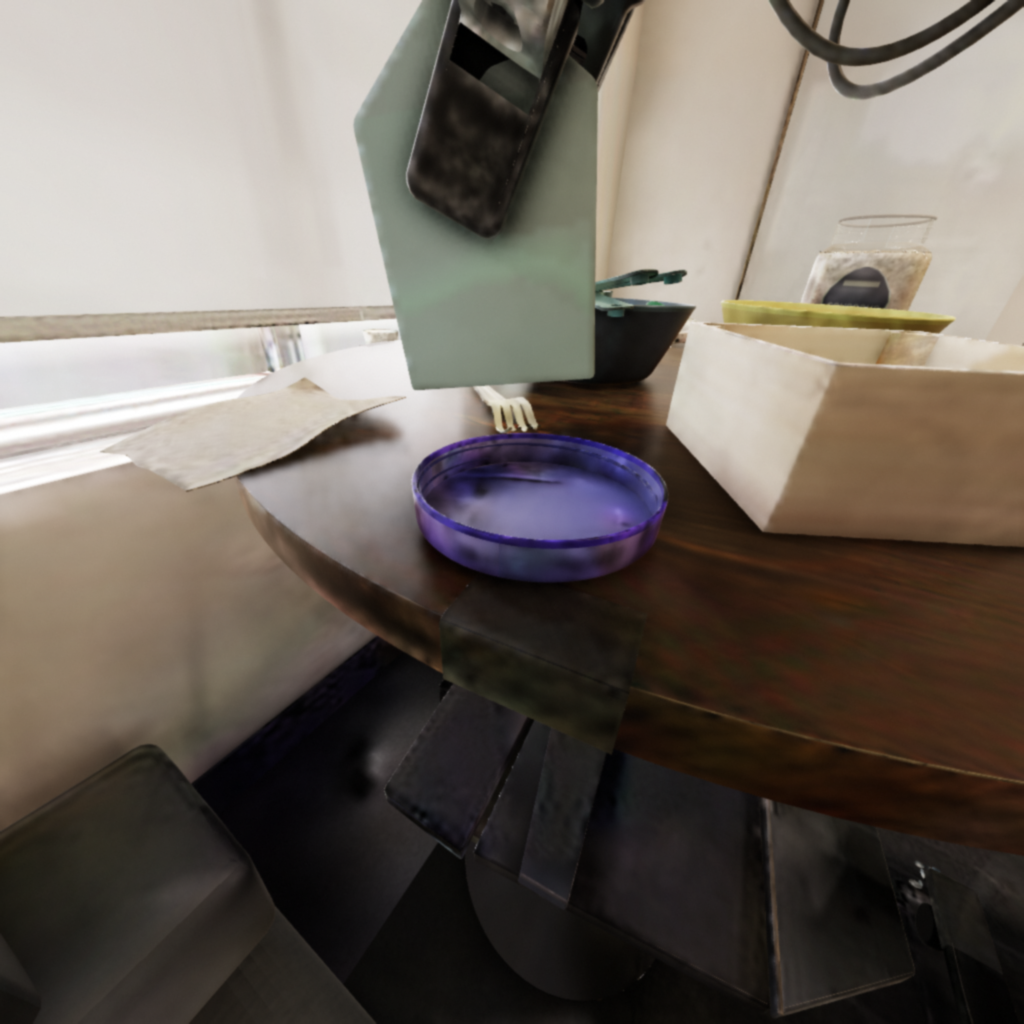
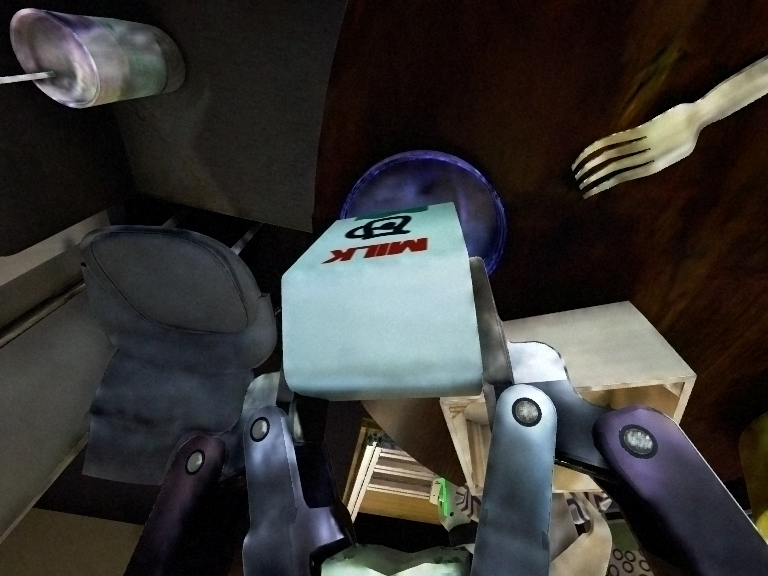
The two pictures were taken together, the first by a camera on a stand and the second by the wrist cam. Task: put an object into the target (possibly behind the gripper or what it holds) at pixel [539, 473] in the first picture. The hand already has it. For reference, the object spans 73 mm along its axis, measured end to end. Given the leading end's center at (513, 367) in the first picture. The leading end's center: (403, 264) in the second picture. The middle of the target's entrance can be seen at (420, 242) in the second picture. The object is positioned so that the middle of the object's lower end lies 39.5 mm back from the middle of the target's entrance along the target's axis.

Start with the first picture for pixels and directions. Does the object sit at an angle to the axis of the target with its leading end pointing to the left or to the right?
right
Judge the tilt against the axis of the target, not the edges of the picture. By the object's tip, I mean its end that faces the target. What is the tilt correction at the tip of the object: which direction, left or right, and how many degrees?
Left, 7°
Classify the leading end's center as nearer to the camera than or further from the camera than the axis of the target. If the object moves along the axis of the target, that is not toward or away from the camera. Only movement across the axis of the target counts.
nearer
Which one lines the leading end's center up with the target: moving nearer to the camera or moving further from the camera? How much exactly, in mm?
further, 5.7 mm
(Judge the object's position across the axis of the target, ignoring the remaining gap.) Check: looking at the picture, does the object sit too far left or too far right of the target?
Too far left
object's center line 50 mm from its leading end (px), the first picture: (496, 166)
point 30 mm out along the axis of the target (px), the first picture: (545, 394)
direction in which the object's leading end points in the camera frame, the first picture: [0.09, 0.86, 0.50]
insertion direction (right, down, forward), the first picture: [-0.04, 0.86, 0.50]
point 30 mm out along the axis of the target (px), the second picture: (421, 270)
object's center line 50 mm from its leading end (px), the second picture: (392, 329)
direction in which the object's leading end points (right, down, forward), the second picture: [0.12, -0.48, 0.87]
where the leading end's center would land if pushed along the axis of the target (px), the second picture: (405, 227)
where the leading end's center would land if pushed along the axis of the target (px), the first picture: (509, 478)
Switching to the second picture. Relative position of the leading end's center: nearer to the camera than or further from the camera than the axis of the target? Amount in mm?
nearer, 9.1 mm
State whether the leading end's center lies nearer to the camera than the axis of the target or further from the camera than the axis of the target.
nearer
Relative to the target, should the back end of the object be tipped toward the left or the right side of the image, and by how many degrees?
Toward the right side, 2 degrees
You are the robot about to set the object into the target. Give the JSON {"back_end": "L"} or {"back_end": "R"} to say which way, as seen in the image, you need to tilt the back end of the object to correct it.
{"back_end": "R"}
